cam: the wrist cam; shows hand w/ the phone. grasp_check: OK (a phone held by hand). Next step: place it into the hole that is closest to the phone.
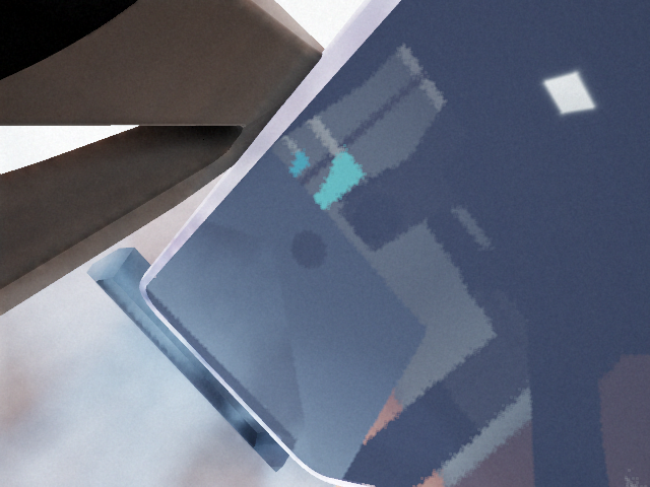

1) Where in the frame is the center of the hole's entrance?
(203, 357)

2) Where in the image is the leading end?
(239, 374)

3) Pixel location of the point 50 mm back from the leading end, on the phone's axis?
(343, 355)

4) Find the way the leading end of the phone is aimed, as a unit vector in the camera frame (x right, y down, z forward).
[-0.57, 0.33, 0.75]

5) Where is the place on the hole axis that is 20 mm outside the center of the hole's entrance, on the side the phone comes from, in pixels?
(235, 341)

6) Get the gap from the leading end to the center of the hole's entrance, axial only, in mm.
4 mm

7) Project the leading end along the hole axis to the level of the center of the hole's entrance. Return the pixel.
(232, 376)

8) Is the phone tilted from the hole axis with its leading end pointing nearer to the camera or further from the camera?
Further

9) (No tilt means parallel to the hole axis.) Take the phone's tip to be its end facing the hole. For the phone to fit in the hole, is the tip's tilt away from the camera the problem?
Yes

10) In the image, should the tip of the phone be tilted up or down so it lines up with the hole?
down

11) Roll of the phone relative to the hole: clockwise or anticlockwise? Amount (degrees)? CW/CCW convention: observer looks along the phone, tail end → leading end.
Anticlockwise, 1 degree

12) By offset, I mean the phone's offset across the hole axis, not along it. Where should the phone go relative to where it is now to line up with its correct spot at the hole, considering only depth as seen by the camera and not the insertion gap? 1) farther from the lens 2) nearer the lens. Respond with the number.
2

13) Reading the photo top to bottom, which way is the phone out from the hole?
Toward the bottom
